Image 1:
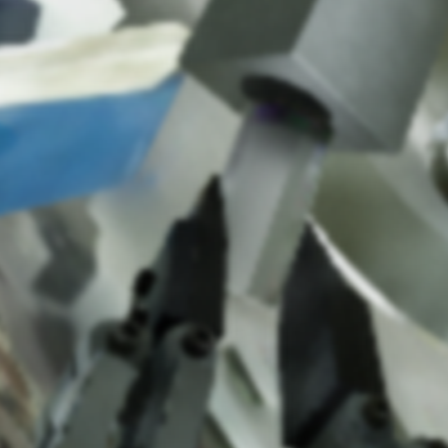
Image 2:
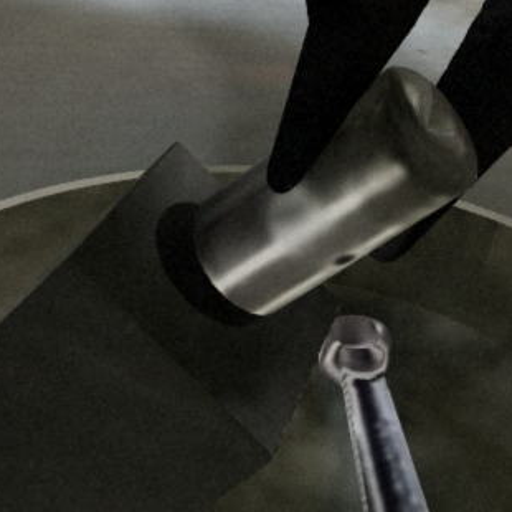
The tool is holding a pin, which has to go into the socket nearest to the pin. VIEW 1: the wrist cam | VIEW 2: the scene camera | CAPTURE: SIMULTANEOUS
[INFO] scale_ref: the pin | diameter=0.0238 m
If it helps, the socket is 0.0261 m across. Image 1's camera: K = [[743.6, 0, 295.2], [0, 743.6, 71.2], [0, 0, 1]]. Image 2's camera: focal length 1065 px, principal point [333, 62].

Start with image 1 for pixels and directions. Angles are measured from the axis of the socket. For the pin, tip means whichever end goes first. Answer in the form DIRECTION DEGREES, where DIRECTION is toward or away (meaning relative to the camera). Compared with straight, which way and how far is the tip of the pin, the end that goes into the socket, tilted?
toward 4
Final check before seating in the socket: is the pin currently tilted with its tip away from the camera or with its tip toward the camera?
It is tilted with its tip 4° toward the camera.
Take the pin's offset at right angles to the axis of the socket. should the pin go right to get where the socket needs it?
no
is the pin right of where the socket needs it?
yes
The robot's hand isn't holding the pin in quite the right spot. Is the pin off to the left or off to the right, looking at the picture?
It's off to the right.
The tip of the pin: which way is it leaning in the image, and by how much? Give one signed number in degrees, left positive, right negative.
4°
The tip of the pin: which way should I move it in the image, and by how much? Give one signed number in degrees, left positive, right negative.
-4°
